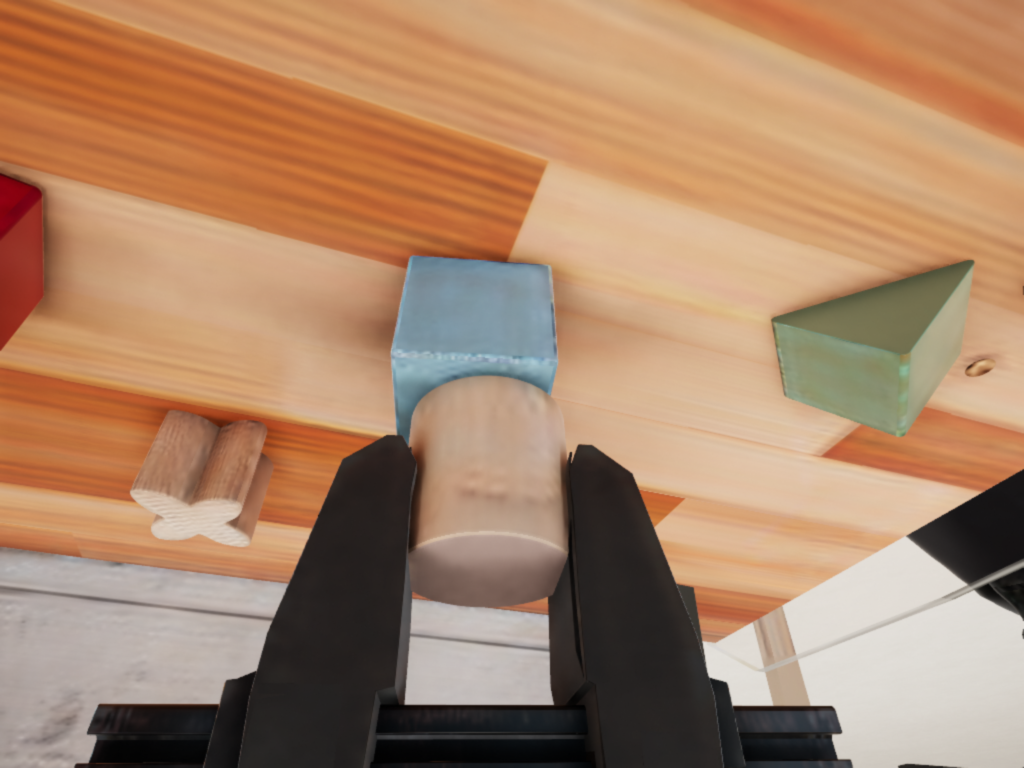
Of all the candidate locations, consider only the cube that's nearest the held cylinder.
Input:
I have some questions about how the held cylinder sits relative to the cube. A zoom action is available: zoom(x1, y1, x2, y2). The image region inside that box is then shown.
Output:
zoom(310, 220, 700, 610)
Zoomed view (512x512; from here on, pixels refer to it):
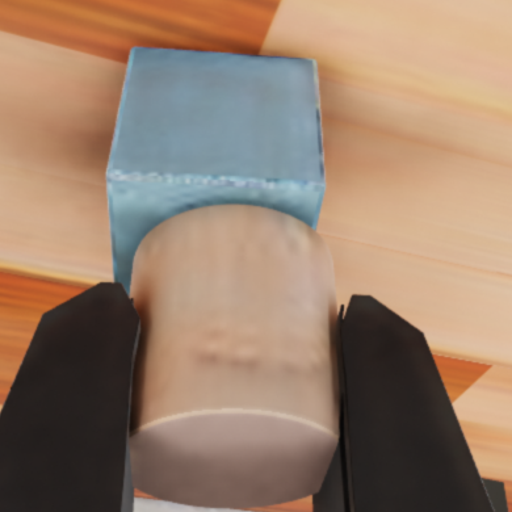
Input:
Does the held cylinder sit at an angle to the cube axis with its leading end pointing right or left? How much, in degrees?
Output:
Left, 1 degree
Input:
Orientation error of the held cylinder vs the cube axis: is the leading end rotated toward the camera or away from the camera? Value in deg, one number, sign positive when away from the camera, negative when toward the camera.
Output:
-1
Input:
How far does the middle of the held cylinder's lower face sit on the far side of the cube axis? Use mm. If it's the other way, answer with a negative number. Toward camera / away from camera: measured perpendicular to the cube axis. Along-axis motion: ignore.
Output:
2.5
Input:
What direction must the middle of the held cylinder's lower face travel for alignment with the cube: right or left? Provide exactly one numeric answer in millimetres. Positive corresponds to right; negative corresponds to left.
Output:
-3.3
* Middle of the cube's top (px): (211, 253)
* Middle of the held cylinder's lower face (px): (233, 266)
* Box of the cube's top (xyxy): [102, 172, 328, 317]
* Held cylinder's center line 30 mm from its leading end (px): (231, 463)
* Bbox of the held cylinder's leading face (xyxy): [133, 201, 332, 320]
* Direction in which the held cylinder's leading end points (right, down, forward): [-0.02, -0.76, 0.65]
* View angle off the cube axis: 51 degrees
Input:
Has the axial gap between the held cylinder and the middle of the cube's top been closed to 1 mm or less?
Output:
Yes
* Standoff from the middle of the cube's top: 0.5 mm
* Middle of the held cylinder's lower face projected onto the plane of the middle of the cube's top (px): (233, 264)
